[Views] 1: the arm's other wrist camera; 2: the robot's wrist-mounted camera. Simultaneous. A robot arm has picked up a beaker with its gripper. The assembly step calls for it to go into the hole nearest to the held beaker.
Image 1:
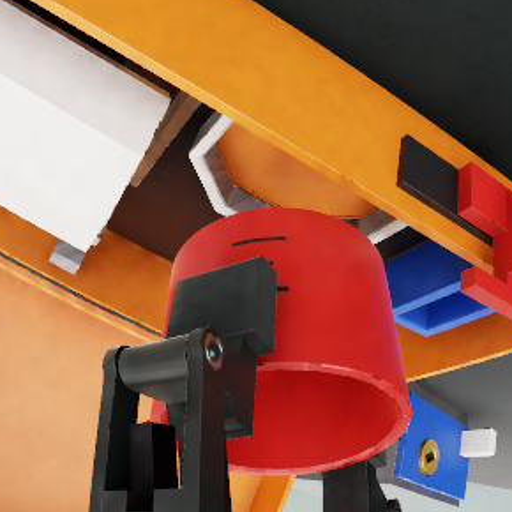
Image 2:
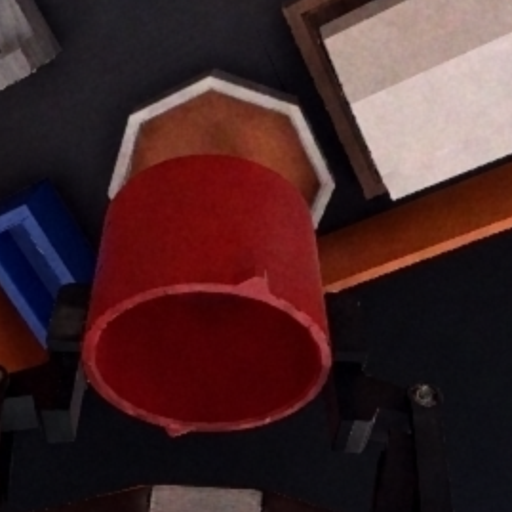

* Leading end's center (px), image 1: (278, 285)
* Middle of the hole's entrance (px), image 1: (304, 188)
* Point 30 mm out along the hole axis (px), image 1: (282, 276)
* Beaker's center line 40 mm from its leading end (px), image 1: (281, 423)
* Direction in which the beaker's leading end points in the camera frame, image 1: [-0.02, -0.59, 0.80]
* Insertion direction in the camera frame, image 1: [0.22, -0.74, 0.63]
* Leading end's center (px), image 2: (208, 235)
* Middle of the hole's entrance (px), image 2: (218, 190)
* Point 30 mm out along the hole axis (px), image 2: (209, 233)
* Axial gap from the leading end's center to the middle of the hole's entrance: 32.7 mm
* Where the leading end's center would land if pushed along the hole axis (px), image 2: (218, 189)
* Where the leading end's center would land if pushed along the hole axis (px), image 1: (302, 189)
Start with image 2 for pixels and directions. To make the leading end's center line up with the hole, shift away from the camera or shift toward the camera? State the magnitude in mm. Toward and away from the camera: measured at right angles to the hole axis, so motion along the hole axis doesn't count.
Away, 0.5 mm
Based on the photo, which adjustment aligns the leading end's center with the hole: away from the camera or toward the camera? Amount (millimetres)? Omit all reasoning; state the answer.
Away, 0.5 mm
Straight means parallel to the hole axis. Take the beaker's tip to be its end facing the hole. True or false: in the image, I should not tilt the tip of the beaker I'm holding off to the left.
True
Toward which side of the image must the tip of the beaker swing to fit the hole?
Right
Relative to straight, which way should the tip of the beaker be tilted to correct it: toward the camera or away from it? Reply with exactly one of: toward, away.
away
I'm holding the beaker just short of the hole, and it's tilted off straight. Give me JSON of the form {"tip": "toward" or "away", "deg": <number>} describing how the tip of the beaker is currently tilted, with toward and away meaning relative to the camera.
{"tip": "toward", "deg": 17}
